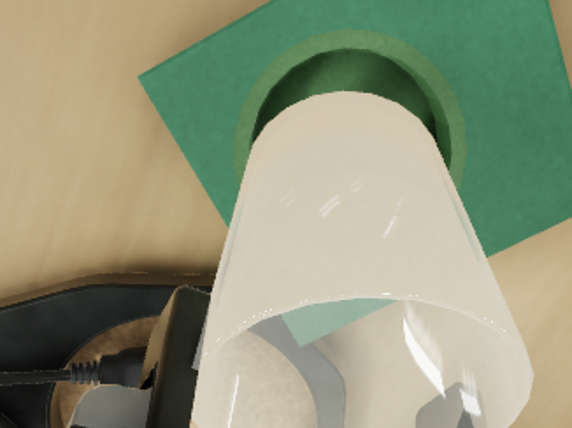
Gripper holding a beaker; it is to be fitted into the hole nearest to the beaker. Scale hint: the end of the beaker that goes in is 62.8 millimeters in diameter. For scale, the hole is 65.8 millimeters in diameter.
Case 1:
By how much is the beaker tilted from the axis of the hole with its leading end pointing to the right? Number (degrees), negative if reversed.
3
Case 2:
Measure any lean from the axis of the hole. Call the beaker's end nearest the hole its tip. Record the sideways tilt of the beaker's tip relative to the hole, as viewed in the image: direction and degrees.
Right, 3°
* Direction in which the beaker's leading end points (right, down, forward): [-0.04, -0.77, 0.63]
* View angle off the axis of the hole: 12°
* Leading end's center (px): [344, 185]
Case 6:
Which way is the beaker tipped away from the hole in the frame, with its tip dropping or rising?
rising
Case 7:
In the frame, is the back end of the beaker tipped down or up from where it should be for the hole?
down
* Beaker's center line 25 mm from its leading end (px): [347, 239]
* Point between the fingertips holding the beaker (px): [327, 338]
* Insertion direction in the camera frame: [-0.09, -0.45, 0.89]
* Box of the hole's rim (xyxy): [249, 47, 451, 258]
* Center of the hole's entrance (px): [351, 161]
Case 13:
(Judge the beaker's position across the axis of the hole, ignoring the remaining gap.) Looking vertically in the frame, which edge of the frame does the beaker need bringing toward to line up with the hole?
The top edge
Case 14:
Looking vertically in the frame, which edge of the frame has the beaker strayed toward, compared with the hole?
The bottom edge
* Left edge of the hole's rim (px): [248, 163]
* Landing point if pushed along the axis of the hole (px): [340, 176]
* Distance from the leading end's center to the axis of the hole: 6.1 mm
